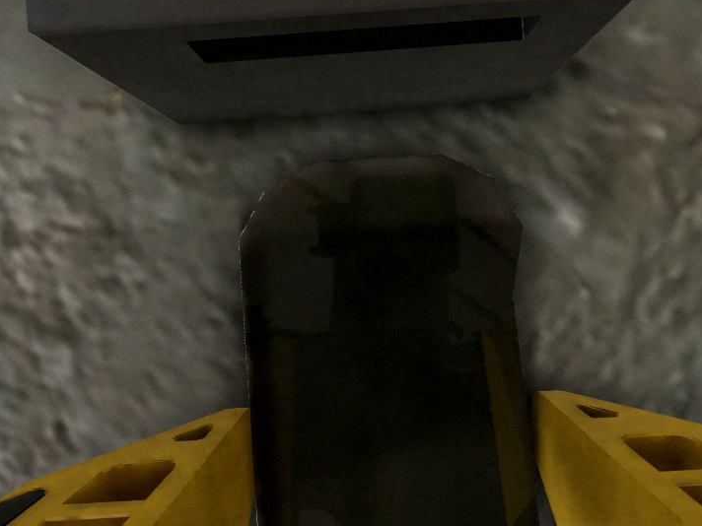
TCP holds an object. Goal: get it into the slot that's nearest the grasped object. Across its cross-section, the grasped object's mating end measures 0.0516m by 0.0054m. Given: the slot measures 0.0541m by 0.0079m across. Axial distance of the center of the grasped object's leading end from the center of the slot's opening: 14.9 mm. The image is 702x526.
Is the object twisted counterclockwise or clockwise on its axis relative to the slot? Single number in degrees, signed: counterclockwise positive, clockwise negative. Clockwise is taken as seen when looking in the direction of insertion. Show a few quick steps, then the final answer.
Across its leading end, its midline runs from (302, 163) to (445, 151)
Matched to the slot, that would run from (301, 163) to (445, 151)
So it's rolled about 1° counterclockwise
=> 1
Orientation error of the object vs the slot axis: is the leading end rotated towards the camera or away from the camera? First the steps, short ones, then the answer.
If it were straight, the object would be seen about 79° from end-on
It's seen about 80° from end-on
Its back end leans 80 - 79 = 1° away from the camera, so its leading end points towards the camera
=> Towards
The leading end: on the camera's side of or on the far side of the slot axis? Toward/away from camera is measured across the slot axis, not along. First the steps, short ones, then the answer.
Leading end at (373, 157), slot at (364, 40)
Gap along the axis ≈ 14.9 mm
Pushed straight in, it lands at (368, 85)
Its miss has a component of 43.9 px away from the camera
Scale that way ≈ 2.26 px/mm
Offset = 43.9 / 2.26 = 19.4 mm
=> Far side
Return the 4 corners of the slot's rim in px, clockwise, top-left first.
(185, 41), (542, 15), (524, 39), (205, 63)
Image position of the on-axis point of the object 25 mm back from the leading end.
(383, 278)
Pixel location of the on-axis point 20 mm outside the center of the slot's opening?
(374, 164)
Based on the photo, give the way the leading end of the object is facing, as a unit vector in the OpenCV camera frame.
[-0.08, -1.00, -0.02]
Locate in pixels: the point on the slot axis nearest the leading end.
(372, 133)
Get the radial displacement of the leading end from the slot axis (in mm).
19.4
